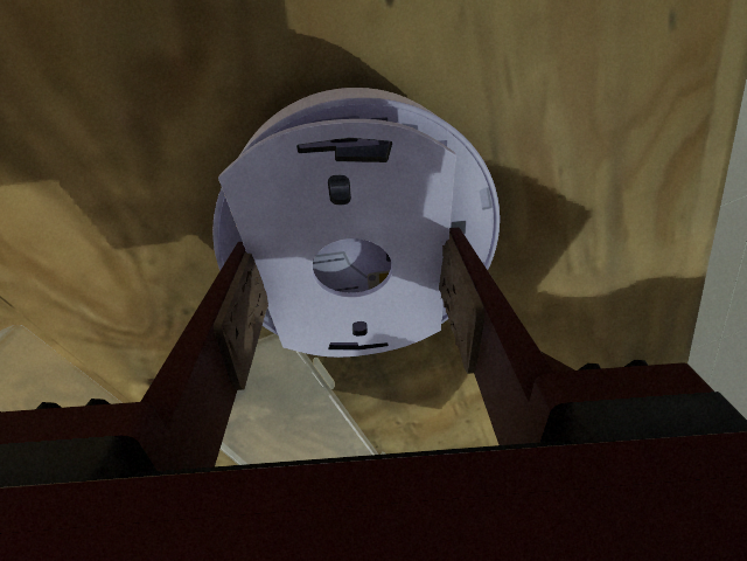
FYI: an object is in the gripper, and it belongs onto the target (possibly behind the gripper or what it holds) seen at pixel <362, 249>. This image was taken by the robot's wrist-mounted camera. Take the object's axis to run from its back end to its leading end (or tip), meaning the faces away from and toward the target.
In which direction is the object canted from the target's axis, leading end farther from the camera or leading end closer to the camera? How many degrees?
closer, 9.5°
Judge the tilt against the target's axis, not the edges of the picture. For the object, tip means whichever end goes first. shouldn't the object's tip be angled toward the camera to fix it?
no
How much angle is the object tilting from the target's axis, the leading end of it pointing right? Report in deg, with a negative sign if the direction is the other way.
5.1
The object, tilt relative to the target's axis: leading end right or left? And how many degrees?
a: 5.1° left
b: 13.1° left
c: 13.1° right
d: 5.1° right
d
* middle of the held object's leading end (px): [350, 266]
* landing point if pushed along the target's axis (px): [348, 248]
